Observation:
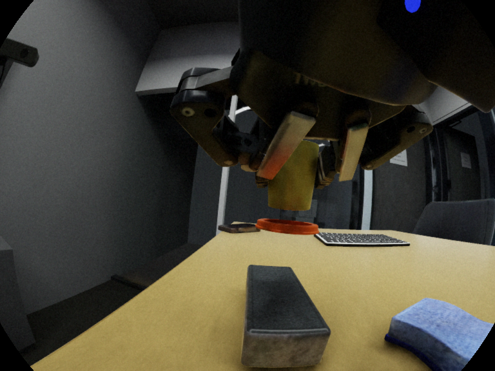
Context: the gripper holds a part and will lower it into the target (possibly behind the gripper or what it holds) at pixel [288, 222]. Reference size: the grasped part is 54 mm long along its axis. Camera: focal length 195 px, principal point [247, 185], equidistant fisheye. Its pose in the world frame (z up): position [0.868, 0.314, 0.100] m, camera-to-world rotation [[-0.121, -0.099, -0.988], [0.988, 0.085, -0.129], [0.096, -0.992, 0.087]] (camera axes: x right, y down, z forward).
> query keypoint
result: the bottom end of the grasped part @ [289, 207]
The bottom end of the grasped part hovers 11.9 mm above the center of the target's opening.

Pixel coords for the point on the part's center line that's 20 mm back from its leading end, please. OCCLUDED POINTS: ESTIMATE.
[290, 184]
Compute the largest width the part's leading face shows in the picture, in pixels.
42
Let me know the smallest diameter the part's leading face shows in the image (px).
5
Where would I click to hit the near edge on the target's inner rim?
[287, 224]
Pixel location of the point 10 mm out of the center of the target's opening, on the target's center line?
[289, 210]
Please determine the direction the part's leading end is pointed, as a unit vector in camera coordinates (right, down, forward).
[-0.07, 1.00, 0.02]
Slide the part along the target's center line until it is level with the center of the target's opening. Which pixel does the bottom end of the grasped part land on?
[287, 221]
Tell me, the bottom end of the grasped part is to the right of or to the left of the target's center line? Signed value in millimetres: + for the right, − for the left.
-0.4
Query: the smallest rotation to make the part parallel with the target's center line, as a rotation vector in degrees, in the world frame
[-1, -6, 0]
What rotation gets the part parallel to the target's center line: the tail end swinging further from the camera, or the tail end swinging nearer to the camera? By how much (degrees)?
6.4° further
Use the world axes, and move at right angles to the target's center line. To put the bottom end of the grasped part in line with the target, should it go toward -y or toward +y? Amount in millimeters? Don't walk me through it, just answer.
0.5 mm -y
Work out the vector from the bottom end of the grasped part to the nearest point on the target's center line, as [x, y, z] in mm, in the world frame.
[10.0, -0.5, 0.0]
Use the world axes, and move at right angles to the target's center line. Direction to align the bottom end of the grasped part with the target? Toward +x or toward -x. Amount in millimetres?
Hard to tell from this view: probably between 1.0 mm +x and 28.0 mm +x. I'd look again from closer, or from another side.
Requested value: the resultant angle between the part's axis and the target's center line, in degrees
6.4
